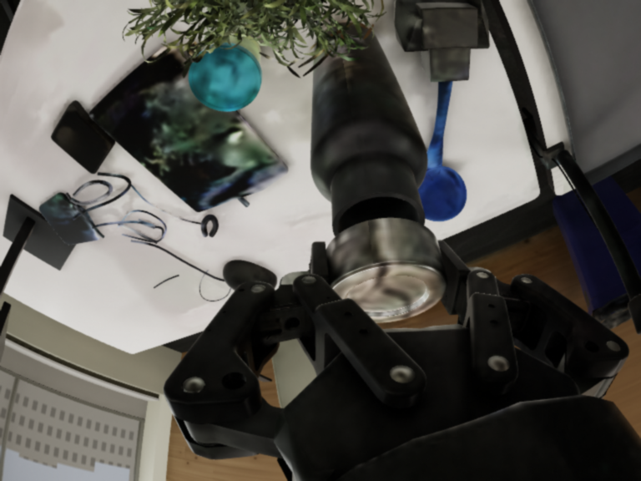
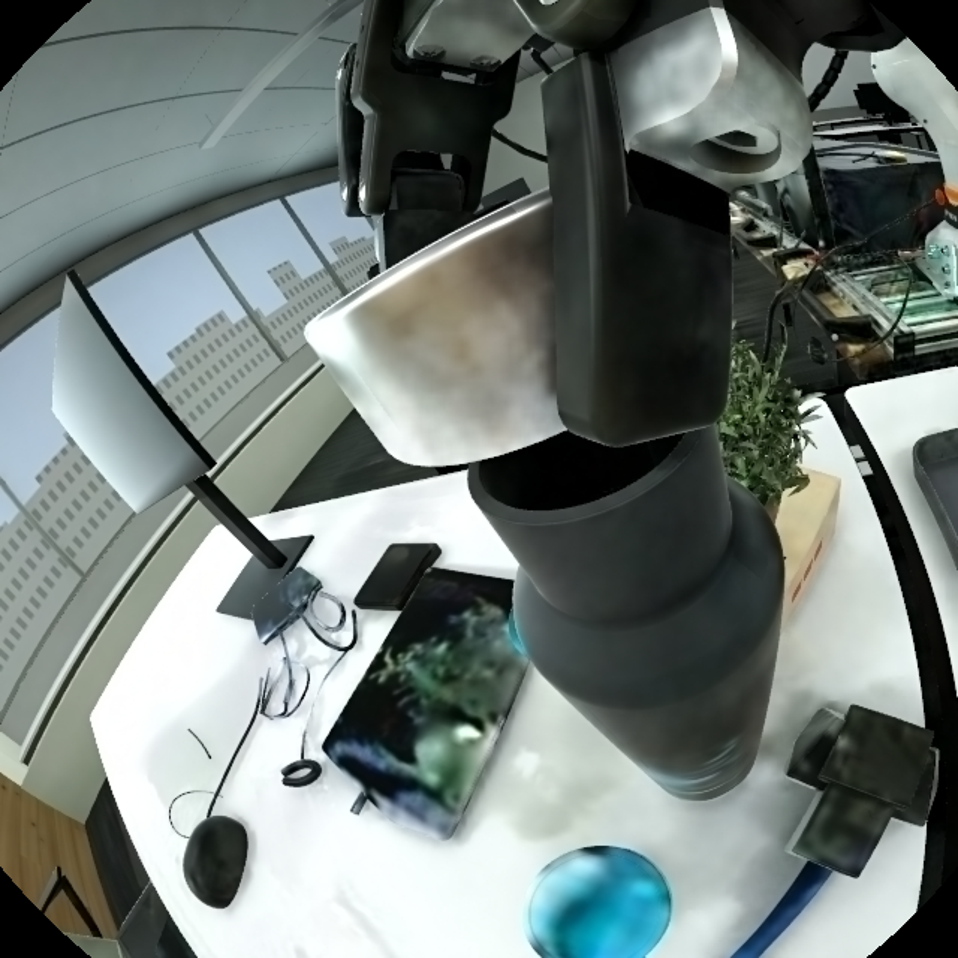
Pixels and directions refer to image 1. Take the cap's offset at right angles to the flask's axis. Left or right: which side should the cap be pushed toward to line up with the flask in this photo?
right
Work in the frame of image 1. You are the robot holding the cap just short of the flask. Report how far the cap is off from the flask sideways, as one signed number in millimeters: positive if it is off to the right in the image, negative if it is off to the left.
-1.0 mm
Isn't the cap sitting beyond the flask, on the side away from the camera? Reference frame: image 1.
Yes
